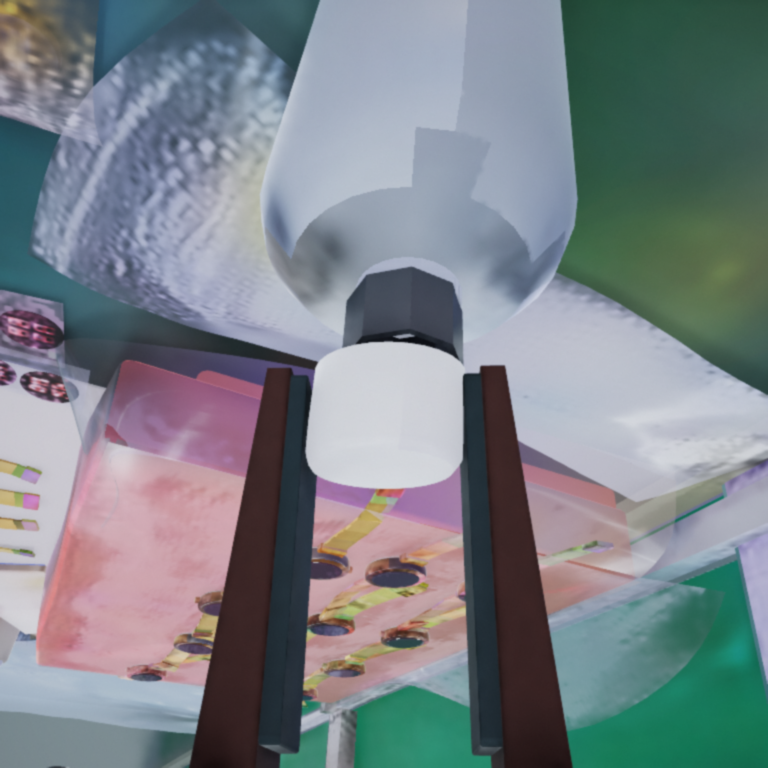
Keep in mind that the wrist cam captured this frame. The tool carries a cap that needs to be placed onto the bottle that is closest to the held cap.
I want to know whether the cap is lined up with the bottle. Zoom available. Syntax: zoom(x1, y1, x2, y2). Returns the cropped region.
zoom(280, 230, 530, 480)
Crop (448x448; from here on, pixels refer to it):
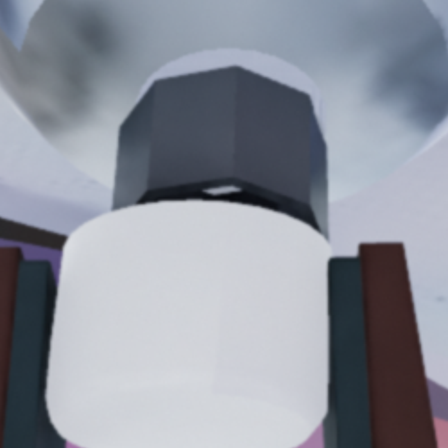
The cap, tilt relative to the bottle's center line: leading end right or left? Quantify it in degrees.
left, 1°
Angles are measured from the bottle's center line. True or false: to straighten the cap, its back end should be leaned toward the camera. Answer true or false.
true
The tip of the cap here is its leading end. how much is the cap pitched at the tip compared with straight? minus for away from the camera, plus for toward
+11°
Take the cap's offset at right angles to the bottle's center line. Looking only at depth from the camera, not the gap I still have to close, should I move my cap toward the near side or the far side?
Toward the far side.
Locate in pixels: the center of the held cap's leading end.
(197, 259)
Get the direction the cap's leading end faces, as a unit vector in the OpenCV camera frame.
[0.02, -0.92, 0.39]
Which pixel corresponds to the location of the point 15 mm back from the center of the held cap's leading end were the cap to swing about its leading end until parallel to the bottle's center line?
(191, 385)
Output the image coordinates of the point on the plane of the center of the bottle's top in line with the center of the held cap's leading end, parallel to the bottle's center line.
(198, 232)
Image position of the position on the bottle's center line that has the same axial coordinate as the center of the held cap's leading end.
(220, 271)
